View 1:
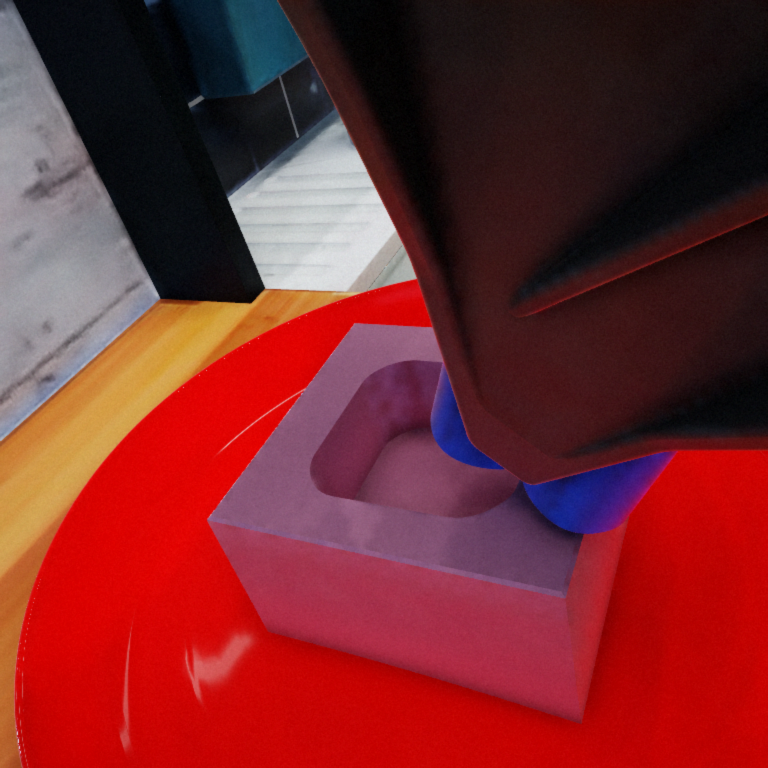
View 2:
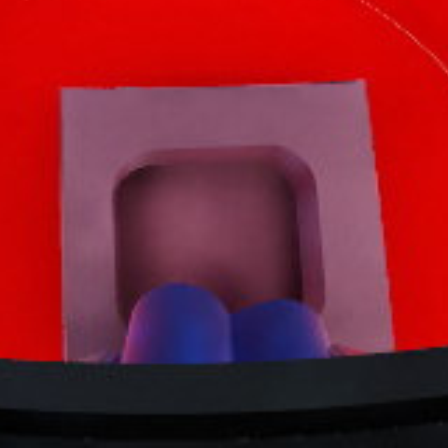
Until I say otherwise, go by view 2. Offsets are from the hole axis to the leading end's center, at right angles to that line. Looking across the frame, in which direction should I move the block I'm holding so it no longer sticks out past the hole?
To the right.
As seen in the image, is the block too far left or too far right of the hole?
Too far left
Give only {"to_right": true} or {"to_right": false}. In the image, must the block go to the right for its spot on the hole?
{"to_right": true}
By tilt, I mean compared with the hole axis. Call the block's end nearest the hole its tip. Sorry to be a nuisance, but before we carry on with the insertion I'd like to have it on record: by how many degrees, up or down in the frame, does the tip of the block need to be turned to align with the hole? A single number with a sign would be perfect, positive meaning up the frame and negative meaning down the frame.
-23°
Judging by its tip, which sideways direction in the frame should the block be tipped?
Left
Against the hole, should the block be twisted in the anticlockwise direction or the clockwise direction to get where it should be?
anticlockwise
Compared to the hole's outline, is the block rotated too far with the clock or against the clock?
with
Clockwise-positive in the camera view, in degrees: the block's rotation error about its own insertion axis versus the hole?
13°
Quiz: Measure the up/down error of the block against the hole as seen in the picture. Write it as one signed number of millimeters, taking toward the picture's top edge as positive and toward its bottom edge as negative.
-26.0 mm
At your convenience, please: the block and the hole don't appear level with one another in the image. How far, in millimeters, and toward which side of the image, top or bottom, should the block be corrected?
Toward the top, 26.0 mm
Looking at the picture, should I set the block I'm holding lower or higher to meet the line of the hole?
higher
